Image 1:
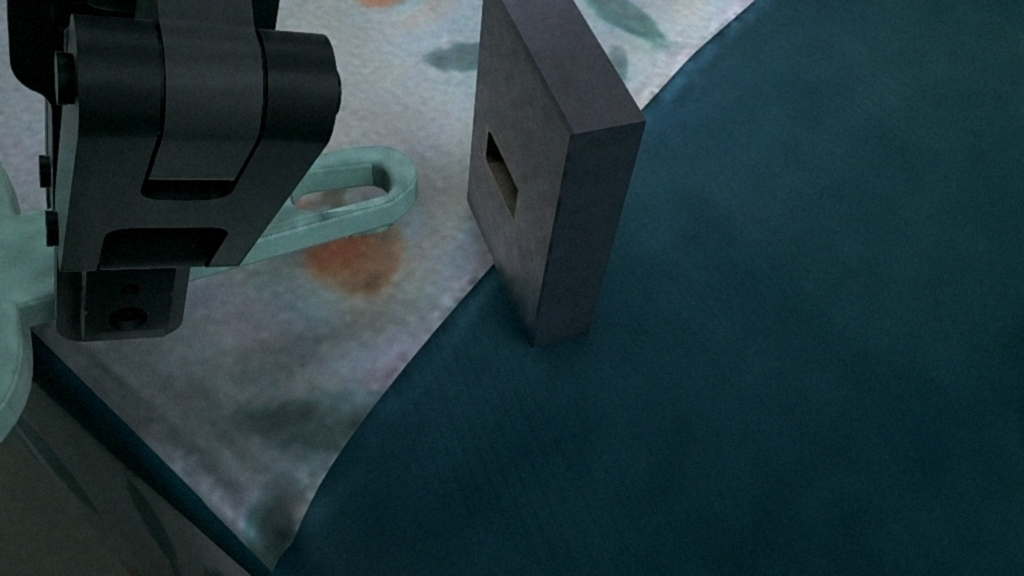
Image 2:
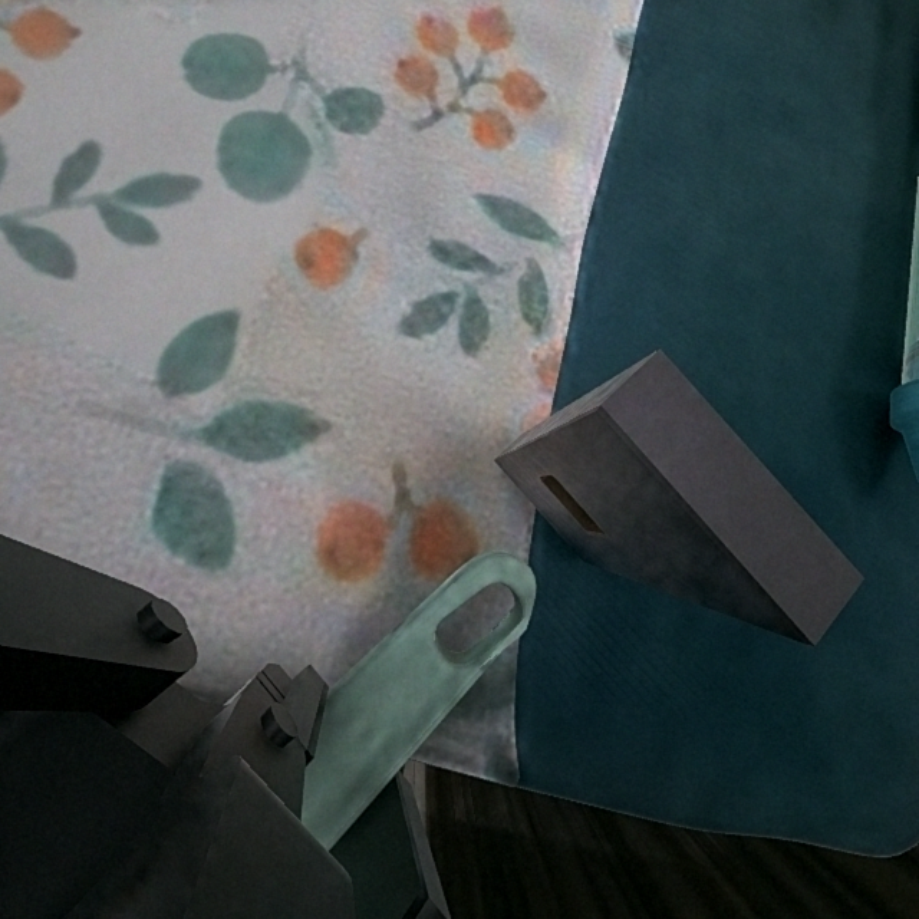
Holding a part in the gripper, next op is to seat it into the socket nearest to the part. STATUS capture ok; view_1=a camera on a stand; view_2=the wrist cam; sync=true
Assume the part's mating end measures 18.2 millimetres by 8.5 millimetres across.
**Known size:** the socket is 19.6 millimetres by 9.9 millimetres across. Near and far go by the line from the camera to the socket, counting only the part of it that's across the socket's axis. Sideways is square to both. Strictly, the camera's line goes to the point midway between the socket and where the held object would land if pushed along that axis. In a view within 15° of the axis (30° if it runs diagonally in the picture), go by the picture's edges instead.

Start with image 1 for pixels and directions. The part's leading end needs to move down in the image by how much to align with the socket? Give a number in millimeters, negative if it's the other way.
3
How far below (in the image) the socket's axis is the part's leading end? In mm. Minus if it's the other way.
-3
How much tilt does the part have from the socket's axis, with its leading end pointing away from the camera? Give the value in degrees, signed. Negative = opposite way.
-1
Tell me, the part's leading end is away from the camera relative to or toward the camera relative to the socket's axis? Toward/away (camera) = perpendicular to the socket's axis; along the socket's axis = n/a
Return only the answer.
toward
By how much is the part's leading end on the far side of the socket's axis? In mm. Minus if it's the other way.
-4
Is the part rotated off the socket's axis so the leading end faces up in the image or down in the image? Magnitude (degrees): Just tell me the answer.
up, 1°
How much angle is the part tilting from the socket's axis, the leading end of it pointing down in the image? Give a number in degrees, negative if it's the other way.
-1
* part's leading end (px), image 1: (416, 175)
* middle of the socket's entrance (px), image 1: (501, 173)
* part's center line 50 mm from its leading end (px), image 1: (175, 228)
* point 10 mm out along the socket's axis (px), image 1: (458, 181)
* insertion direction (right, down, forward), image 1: [0.94, -0.22, 0.27]
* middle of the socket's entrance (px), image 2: (569, 503)
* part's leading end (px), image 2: (524, 562)
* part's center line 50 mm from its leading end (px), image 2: (359, 728)
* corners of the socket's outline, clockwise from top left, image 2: (538, 477), (552, 474), (605, 533), (585, 530)
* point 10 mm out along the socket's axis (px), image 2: (543, 530)
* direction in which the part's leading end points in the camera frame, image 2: [0.73, -0.66, 0.15]
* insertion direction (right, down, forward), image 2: [0.74, -0.65, 0.17]
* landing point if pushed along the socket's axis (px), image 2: (580, 505)
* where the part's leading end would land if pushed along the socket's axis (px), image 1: (503, 159)
